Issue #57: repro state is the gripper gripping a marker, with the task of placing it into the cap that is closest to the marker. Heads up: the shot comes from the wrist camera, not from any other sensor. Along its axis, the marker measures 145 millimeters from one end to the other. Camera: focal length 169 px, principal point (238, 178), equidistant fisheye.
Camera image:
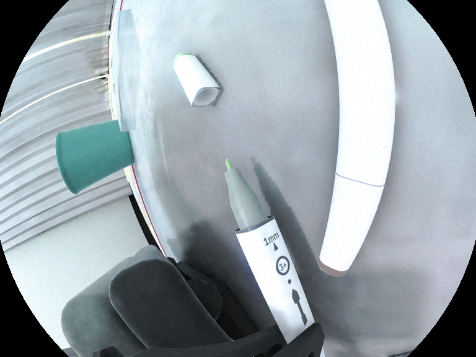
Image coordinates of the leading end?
(226, 158)

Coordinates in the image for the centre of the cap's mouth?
(206, 97)

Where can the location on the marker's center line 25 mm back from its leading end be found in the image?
(249, 213)

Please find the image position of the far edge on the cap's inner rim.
(209, 103)

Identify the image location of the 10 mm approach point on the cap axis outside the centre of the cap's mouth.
(214, 111)

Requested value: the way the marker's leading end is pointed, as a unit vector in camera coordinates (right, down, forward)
[-0.38, -0.91, 0.17]

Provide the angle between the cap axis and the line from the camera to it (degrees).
54

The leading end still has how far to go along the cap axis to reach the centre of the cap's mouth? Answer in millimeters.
34.7 mm

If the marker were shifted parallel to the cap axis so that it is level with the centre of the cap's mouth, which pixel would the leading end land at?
(194, 101)

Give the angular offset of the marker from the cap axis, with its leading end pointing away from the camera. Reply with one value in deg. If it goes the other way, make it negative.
+3

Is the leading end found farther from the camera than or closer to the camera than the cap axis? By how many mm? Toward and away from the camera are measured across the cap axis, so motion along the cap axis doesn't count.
2.6 mm closer

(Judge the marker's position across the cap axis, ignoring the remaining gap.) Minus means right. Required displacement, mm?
-6.3 mm
